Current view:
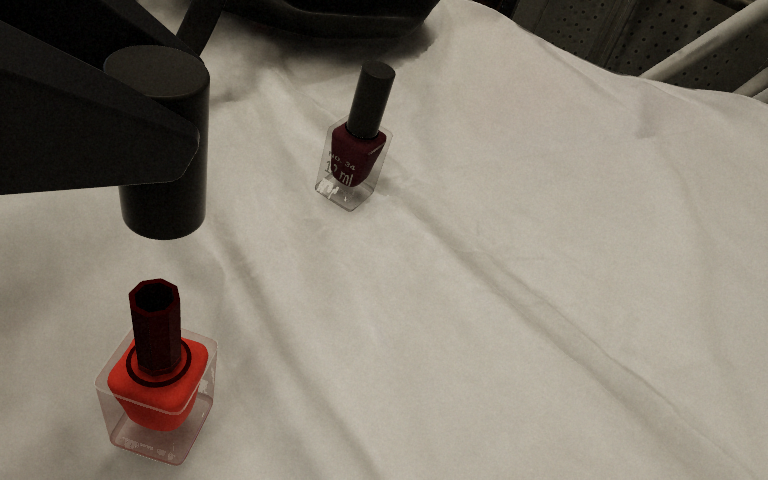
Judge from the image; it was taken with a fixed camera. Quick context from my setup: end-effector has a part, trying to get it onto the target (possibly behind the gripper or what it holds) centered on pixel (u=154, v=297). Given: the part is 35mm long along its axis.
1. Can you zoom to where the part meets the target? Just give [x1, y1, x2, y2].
[30, 30, 420, 420]
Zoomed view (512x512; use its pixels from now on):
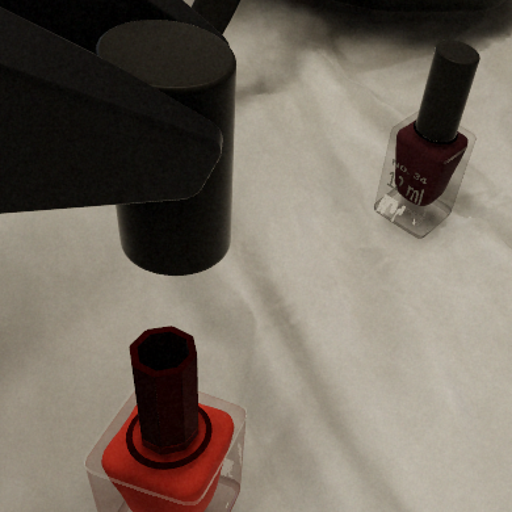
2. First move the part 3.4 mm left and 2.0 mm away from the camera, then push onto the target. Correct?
Yes. It's already straight, so go ahead.
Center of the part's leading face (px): (177, 239)
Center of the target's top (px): (163, 350)
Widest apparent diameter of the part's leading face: 110 px
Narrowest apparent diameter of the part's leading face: 72 px
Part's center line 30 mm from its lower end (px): (169, 82)
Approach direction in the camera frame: [-0.26, 0.67, 0.69]
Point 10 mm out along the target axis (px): (161, 319)
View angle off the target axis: 36.6 degrees
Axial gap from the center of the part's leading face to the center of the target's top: 33.1 mm
